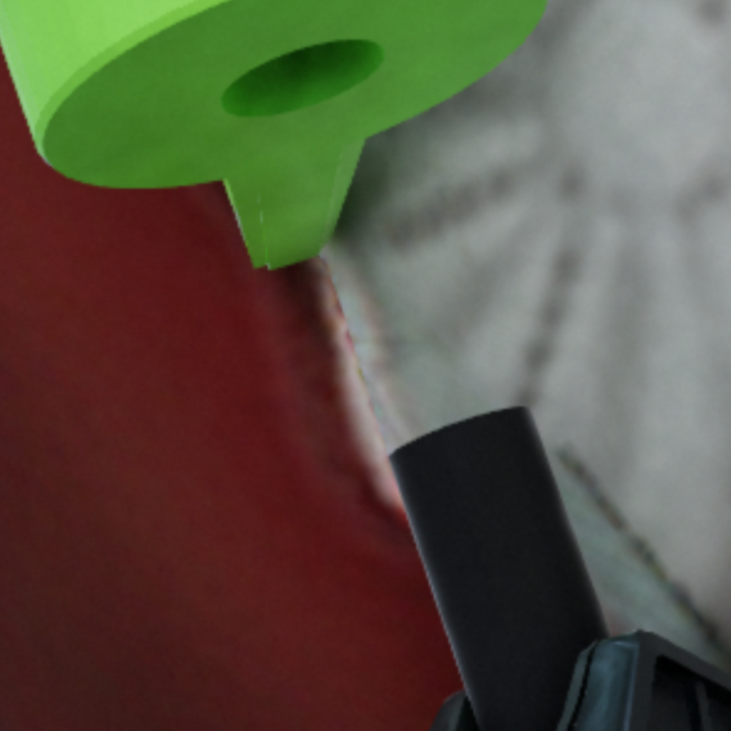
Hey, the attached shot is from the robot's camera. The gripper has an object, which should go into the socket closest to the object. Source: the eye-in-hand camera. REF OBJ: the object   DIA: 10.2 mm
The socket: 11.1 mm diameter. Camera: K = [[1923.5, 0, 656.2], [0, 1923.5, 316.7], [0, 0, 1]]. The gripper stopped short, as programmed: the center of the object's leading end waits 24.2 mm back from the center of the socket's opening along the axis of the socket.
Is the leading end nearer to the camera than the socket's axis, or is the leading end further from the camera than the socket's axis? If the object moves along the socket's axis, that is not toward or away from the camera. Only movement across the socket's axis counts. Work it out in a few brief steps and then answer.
Leading end at (459,434), socket at (303,79)
Gap along the axis ≈ 24.2 mm
Pushed straight in, it lands at (341,111)
Its miss has a component of 42.7 px further from the camera
Scale that way ≈ 4.79 px/mm
Offset = 42.7 / 4.79 = 8.9 mm
Answer: Further

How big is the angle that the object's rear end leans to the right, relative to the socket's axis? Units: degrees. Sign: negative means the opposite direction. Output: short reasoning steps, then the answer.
Leading end at (459,434)
10 mm back along its center line: (508,573)
If it were straight, that would be at (511,573)
The difference has a component of 2.7 px to the left
At about 15.06 px/mm, that's 2.7 / 15.06 = 0.2 mm
Its rear end leans asin(0.2 / 10) = 1° that way, so its leading end points to the right
Answer: -1

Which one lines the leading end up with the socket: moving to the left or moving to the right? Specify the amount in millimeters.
1.6 mm left

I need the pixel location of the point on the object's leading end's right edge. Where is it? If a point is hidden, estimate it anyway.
(531,409)

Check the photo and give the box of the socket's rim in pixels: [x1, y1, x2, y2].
[220, 39, 385, 117]

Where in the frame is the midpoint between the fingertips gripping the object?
(582,722)

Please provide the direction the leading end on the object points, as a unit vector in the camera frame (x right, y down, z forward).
[-0.34, -0.92, 0.18]
